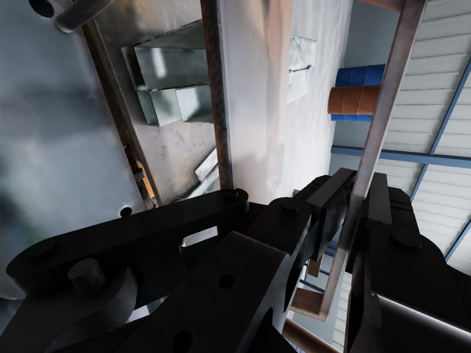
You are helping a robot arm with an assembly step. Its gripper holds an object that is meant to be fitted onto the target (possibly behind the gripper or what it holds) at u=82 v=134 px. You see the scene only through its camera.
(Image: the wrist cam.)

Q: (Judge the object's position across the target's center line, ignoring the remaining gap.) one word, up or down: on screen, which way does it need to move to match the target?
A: up
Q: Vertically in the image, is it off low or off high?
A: Low
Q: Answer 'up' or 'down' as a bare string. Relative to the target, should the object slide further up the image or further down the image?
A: up
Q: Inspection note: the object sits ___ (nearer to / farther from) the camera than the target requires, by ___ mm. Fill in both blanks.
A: Farther from, 14 mm
